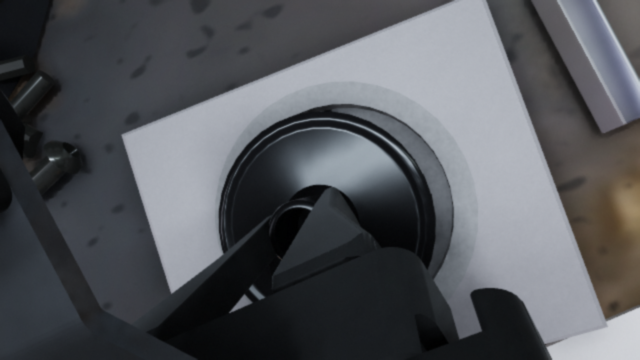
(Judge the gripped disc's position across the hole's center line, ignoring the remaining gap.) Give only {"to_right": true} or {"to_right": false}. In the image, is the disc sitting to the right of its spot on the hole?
{"to_right": false}
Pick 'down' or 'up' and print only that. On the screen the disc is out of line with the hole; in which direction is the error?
down
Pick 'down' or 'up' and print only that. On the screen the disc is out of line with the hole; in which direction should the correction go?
up
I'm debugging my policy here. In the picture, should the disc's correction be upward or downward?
Upward
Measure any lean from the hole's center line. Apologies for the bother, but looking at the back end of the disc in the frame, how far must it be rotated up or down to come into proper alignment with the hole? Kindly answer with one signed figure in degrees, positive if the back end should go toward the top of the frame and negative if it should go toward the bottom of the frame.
+3°
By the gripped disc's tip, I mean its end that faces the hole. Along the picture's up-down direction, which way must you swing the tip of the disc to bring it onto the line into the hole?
Downward
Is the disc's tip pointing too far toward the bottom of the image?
No
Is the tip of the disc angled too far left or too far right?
Too far right
